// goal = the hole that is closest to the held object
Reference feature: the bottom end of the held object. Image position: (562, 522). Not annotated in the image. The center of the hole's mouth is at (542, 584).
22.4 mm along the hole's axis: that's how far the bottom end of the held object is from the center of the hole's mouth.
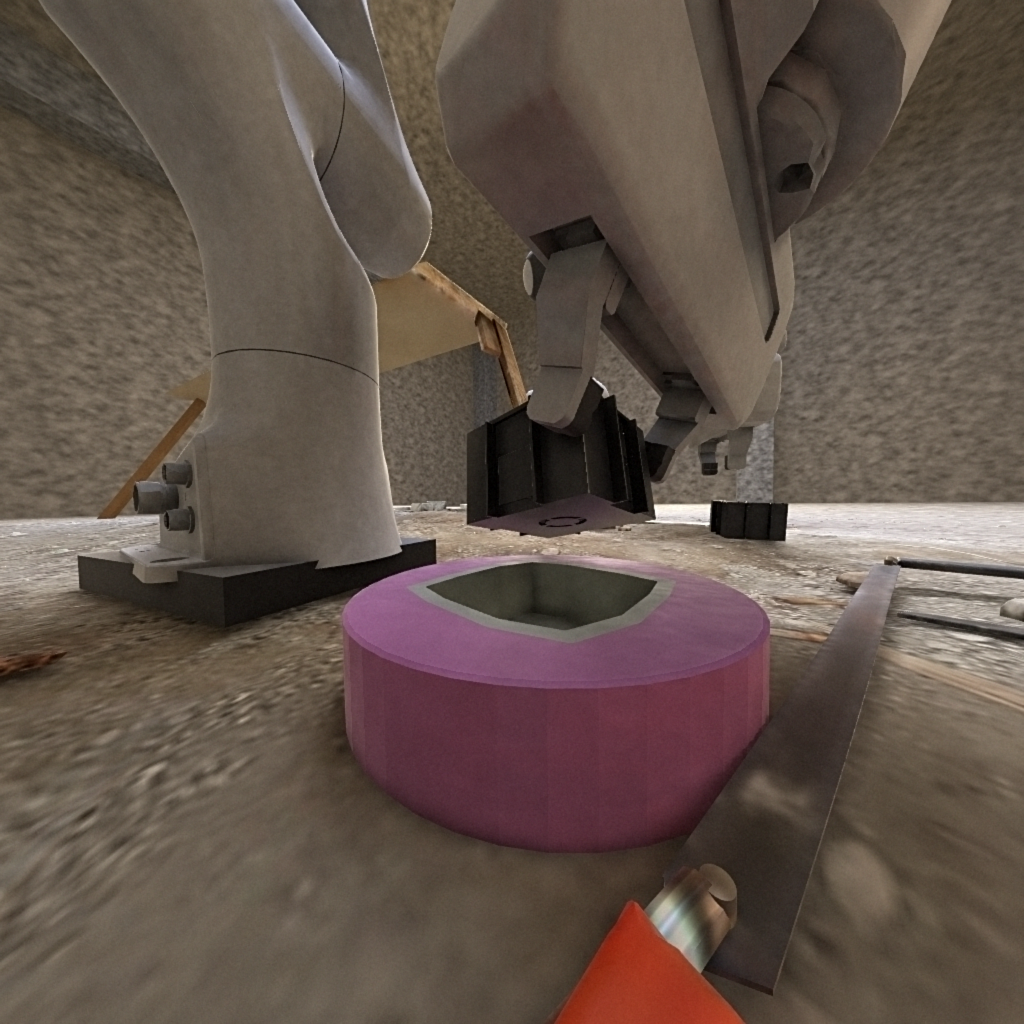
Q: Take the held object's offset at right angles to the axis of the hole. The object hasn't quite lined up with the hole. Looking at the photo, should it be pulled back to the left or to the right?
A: It should be pulled back to the left.
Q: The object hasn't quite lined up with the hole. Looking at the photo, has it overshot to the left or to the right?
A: It has overshot to the right.
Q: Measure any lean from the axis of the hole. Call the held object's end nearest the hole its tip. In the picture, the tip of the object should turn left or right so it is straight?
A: left
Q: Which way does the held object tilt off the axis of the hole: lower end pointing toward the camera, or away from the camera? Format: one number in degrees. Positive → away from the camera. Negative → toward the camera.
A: -16
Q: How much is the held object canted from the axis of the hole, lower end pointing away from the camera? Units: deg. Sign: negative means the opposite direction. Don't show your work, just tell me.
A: -16
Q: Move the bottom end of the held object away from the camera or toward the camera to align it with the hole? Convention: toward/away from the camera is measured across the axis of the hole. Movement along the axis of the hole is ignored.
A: toward
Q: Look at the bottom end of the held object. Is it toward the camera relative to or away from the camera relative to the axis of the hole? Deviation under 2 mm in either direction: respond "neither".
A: away
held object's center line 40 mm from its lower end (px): (556, 443)
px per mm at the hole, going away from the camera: 0.7
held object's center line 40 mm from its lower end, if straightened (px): (561, 435)
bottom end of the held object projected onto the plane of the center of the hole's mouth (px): (562, 569)
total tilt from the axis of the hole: 16°
